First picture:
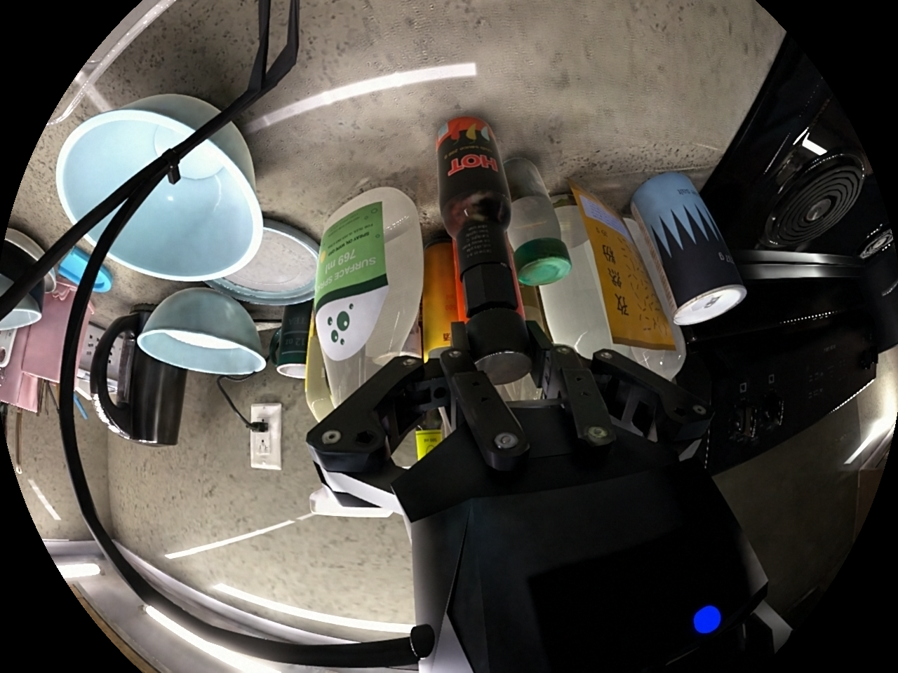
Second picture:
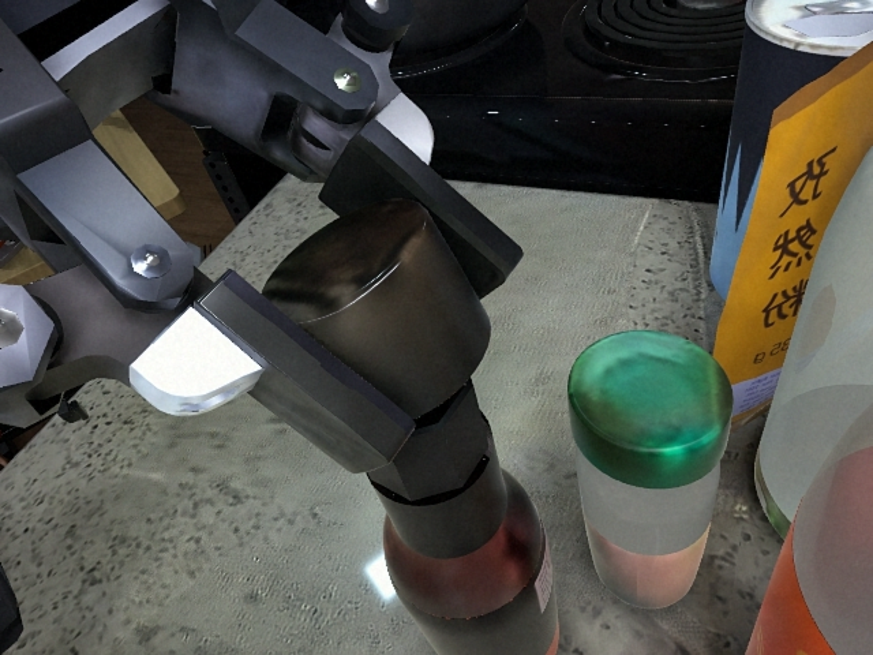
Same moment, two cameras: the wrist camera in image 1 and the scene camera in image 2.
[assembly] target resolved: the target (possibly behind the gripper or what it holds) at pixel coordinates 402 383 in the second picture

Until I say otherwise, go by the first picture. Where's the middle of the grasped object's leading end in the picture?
(494, 329)
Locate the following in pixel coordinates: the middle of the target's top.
(491, 311)
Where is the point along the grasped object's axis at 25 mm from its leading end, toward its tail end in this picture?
(501, 369)
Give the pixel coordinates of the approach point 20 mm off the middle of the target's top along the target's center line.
(496, 347)
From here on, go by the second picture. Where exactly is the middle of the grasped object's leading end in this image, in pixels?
(409, 358)
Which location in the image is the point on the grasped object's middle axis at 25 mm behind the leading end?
(338, 256)
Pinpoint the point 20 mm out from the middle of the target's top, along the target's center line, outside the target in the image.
(376, 314)
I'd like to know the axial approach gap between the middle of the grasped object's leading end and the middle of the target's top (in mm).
8.7 mm
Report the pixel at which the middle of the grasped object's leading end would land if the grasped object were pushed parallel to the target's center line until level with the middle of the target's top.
(419, 386)
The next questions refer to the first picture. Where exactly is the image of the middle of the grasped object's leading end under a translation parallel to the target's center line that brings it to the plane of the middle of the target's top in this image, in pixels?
(492, 314)
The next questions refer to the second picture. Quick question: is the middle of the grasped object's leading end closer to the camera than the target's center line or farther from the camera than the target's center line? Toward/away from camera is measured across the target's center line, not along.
Closer
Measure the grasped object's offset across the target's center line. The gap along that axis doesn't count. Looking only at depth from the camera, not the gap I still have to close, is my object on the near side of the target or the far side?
It's on the near side.
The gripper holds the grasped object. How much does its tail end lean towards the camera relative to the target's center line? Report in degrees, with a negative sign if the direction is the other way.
-13
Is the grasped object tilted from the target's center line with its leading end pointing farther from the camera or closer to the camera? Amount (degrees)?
Closer, 13°
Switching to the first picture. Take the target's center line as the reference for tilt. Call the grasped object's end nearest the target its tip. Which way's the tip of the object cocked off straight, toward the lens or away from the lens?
Away
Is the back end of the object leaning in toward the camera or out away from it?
toward
